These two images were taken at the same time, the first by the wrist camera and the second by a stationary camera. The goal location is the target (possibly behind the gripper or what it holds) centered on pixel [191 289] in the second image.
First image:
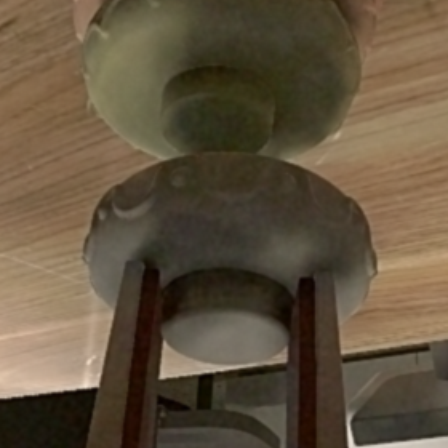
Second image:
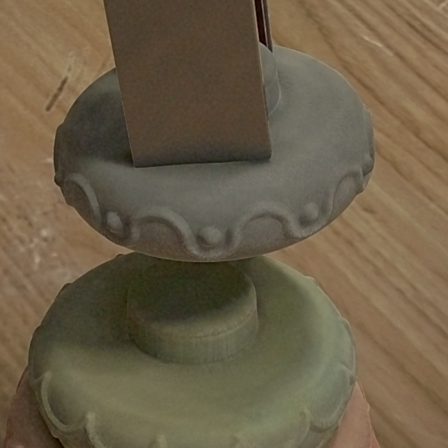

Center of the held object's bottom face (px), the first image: (231,229)
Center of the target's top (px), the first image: (214,132)
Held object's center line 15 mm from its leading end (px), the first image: (228,289)
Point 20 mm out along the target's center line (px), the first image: (208,206)
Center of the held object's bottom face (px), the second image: (216,182)
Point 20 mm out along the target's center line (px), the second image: (191,208)
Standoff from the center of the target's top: 22.6 mm
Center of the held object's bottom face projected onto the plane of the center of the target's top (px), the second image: (216,274)
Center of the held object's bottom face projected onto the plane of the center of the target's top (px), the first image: (236,146)
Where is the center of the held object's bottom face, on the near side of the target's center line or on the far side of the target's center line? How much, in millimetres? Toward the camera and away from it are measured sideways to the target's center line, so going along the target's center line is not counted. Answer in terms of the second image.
Far side, 5.0 mm
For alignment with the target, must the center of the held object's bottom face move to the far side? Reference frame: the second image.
No
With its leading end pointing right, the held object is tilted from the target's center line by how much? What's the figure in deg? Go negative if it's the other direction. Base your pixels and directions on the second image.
4
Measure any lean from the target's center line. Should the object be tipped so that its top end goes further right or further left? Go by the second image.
right
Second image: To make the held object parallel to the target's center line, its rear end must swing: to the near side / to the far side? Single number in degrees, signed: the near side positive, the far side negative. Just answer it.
0
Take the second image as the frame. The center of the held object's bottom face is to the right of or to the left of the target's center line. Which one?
Right
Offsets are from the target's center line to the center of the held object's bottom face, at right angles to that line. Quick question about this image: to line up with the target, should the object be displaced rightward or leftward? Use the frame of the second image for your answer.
It should be displaced leftward.
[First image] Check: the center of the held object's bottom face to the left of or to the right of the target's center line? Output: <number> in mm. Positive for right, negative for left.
5.3
